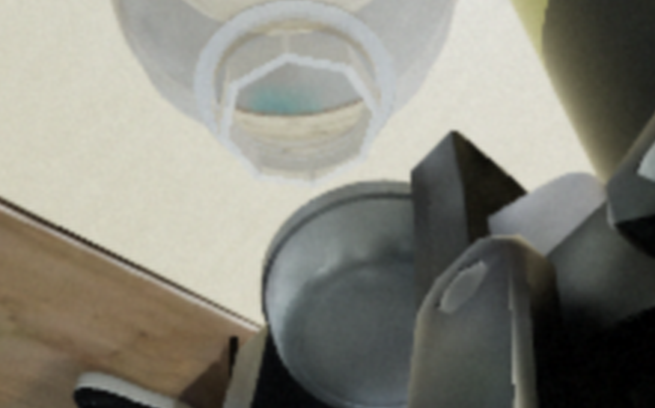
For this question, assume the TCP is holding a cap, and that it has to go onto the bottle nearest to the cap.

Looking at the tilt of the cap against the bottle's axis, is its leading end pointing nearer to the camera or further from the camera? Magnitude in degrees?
10° further
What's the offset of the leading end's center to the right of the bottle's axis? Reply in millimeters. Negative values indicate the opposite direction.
+7.9
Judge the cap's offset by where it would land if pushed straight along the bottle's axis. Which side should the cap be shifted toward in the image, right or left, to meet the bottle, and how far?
Left, 7.9 mm
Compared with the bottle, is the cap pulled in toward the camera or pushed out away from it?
Pushed out
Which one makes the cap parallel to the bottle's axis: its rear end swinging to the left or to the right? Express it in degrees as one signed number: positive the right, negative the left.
0
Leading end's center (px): (379, 282)
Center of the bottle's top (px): (300, 125)
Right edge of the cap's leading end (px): (495, 267)
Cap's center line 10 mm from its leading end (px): (387, 329)
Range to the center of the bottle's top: 13.6 cm
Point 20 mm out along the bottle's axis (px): (308, 210)
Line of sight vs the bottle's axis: 34°
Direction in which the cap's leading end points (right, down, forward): [-0.11, -0.51, 0.85]
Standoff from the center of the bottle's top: 30.9 mm
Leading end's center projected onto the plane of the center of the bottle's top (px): (355, 141)
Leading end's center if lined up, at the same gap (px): (313, 266)
